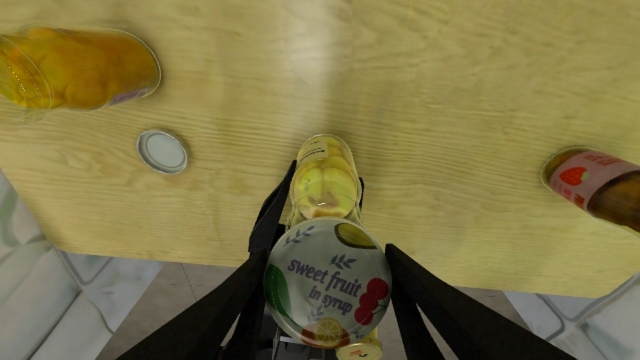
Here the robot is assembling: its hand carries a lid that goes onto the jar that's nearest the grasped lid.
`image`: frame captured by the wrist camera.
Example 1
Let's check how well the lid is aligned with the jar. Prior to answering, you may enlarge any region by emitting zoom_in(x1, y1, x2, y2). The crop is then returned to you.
zoom_in(160, 50, 470, 360)
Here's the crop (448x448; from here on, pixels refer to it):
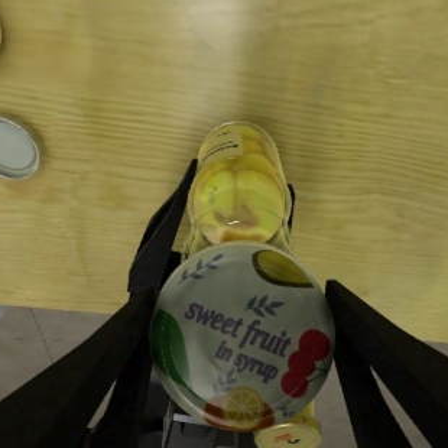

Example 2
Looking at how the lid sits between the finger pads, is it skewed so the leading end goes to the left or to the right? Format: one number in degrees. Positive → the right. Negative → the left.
1

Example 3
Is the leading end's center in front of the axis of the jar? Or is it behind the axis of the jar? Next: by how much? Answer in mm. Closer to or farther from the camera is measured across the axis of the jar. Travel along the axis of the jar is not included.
11.6 mm in front

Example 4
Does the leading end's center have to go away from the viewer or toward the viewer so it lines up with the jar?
Away

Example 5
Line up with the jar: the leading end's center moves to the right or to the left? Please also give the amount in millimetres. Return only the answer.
0.2 mm left

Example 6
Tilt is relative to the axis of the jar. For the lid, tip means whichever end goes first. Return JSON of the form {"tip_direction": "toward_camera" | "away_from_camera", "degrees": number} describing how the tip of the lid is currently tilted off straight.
{"tip_direction": "away_from_camera", "degrees": 31}

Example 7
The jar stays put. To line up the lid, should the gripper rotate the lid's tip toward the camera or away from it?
Rotate the tip 31° toward the camera.

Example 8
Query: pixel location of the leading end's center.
(241, 328)

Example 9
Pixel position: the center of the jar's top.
(240, 268)

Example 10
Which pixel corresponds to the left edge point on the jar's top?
(181, 268)

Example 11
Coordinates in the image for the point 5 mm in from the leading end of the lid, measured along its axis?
(241, 335)

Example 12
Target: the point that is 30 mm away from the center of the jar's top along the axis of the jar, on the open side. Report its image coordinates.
(241, 325)

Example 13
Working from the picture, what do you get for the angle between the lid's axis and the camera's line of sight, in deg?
24

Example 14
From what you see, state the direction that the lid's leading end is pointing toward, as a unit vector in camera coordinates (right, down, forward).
[0.02, 0.00, 1.00]

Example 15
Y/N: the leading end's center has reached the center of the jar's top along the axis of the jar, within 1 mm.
No

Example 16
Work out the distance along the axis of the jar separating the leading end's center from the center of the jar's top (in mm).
39.5

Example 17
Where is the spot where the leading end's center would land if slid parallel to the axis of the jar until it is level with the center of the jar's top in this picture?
(240, 249)

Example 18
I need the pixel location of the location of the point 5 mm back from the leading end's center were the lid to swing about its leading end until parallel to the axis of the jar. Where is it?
(241, 342)
